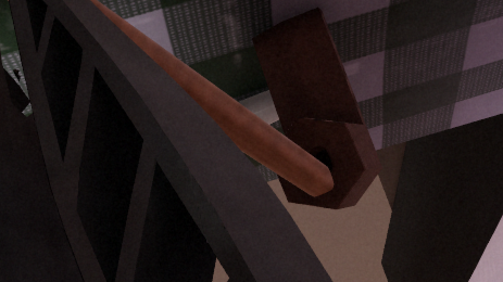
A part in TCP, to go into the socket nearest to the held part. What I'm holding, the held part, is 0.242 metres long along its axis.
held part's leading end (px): (320, 182)
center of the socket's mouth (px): (316, 162)
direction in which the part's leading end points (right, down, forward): [0.47, 0.38, 0.80]
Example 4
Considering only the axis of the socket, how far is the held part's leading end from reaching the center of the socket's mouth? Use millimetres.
Can't tell exactly from nearly end-on: roughly 1 to 27 mm. A side view would settle it.
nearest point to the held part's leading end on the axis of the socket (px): (303, 163)
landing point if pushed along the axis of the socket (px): (332, 180)
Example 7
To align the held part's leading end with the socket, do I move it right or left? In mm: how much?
3.7 mm left
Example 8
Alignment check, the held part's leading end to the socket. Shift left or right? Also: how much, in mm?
3.7 mm left
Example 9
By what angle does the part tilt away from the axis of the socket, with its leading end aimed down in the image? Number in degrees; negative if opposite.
15.2
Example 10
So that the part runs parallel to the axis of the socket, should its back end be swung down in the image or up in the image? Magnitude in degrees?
15.2 deg down
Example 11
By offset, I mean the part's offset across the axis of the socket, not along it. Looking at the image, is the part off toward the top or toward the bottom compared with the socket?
It's off toward the bottom of the image.
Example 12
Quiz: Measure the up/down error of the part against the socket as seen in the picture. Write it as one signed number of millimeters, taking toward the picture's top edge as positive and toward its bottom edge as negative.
-4.0 mm
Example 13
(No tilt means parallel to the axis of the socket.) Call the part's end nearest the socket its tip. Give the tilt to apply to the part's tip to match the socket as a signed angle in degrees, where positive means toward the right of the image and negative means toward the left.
-6.9°
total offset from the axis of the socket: 5.4 mm
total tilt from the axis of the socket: 16.7 deg
